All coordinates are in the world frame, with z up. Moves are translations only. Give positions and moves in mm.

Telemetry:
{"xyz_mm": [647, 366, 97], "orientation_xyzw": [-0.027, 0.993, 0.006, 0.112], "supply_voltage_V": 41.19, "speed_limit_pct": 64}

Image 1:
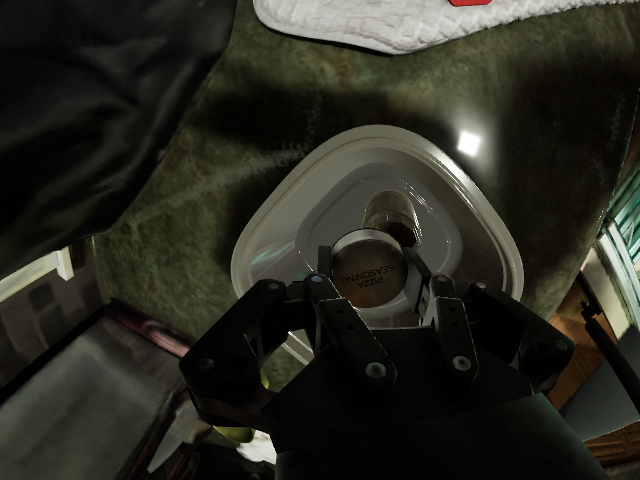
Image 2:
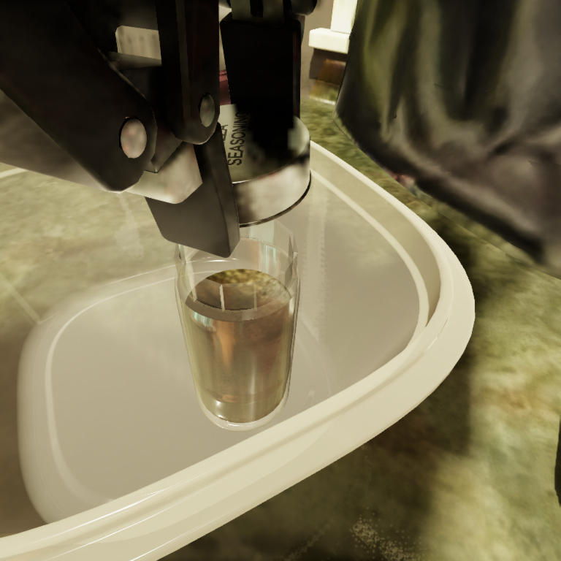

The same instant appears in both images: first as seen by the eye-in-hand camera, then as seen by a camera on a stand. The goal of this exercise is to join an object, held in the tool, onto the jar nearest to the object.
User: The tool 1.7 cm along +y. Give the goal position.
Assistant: [647, 383, 97]
